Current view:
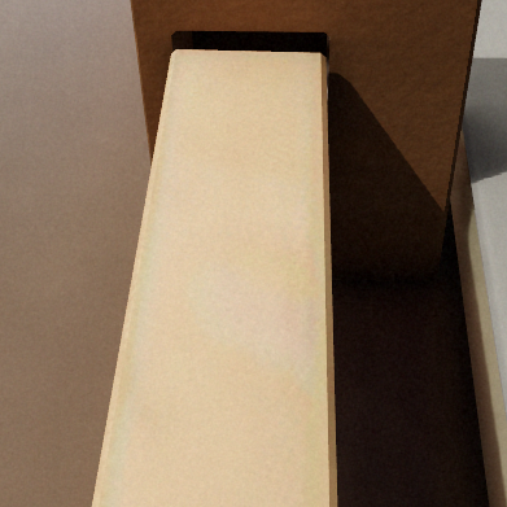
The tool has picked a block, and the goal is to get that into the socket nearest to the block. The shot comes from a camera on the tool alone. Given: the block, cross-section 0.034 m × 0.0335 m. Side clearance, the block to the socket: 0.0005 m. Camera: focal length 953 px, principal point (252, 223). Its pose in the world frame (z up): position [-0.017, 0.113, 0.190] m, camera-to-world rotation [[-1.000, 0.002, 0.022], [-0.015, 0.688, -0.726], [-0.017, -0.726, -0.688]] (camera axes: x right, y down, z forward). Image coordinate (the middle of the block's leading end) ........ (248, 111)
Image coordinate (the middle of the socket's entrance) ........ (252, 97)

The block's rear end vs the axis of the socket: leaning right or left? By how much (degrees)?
right, 1°
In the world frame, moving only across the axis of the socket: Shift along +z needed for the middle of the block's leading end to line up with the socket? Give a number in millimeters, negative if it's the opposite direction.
2.1
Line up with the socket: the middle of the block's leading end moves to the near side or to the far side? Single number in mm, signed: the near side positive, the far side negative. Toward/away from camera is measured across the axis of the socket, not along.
2.1
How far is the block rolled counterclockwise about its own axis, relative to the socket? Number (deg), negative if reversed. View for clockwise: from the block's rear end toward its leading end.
-1
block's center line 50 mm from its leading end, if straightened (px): (233, 269)
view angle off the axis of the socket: 36°
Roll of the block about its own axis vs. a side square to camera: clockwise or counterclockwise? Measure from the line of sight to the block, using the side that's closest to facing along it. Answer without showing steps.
counterclockwise
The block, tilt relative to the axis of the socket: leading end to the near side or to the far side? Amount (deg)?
near side, 1°
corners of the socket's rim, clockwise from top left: (170, 30), (330, 32), (325, 158), (182, 155)
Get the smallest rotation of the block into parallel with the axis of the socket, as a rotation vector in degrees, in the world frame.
[1, 0, -1]
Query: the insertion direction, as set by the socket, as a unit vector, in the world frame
[-0.04, -1.00, 0.00]
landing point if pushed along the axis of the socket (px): (249, 104)
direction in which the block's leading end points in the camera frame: [0.04, -0.70, 0.71]
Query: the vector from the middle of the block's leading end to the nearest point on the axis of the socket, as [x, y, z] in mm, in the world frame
[-0.7, 0.0, 2.1]
